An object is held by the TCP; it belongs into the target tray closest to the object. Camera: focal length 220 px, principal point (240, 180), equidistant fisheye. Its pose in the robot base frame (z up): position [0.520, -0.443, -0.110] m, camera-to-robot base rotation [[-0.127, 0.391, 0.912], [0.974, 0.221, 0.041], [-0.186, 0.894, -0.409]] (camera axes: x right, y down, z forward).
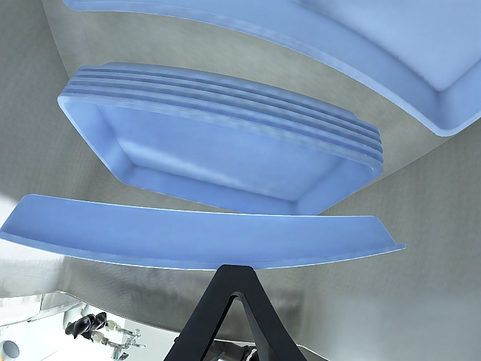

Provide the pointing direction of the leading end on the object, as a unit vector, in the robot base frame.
[-0.02, -0.21, -0.98]
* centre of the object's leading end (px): (205, 233)
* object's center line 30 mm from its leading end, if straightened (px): (197, 265)
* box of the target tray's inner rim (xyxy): [58, 99, 381, 223]

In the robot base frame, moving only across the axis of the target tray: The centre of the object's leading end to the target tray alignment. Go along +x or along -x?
+x
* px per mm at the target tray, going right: 0.9

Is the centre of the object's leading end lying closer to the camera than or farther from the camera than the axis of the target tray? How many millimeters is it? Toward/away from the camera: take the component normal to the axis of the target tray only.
Can't tell exactly from this view: probably between 22 mm closer and 10 mm closer. I'd look again from closer, or from another side.
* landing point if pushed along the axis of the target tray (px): (219, 175)

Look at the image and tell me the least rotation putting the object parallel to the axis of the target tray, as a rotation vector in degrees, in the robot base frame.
[12, -1, 0]

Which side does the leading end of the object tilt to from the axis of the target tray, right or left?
left

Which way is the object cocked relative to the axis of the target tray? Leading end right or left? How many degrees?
left, 12°
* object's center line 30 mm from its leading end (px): (205, 266)
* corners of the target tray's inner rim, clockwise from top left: (58, 99), (381, 169), (297, 223), (122, 182)
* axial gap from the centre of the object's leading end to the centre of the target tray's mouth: 59 mm
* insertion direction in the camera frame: [0.19, -0.89, 0.41]

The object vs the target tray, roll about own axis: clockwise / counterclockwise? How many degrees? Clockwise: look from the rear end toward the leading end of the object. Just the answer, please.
clockwise, 9°
